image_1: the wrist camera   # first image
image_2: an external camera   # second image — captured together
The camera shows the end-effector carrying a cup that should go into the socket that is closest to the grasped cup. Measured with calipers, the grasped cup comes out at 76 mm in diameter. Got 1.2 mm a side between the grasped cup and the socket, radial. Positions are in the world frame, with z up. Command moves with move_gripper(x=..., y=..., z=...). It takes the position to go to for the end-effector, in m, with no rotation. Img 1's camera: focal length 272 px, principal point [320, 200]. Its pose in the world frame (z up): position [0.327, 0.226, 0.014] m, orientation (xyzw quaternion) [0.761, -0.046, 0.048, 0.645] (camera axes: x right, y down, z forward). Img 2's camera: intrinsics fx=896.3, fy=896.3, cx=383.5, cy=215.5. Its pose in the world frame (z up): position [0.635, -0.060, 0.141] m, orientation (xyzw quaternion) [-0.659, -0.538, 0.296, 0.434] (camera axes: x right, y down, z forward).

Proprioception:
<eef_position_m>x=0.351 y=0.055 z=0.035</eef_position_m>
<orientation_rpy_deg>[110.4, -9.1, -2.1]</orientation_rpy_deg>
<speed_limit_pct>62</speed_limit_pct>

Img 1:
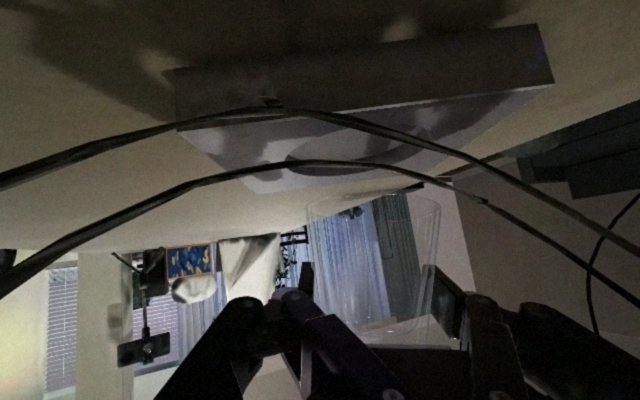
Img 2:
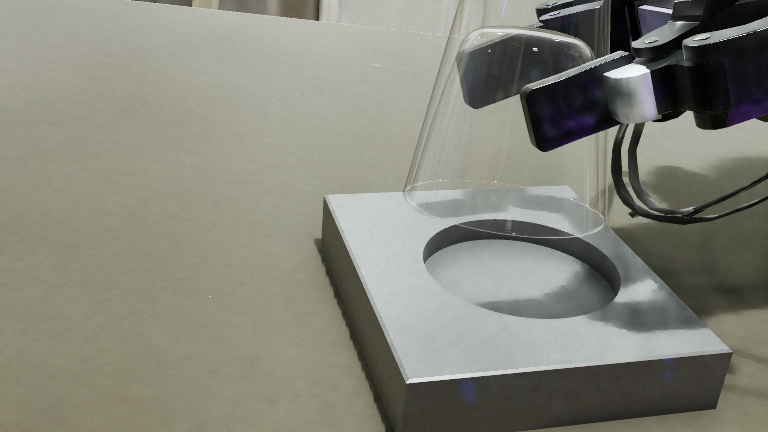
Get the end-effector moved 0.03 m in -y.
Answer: move_gripper(x=0.351, y=0.025, z=0.035)
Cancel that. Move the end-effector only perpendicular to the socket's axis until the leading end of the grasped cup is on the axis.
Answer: move_gripper(x=0.345, y=0.069, z=0.035)
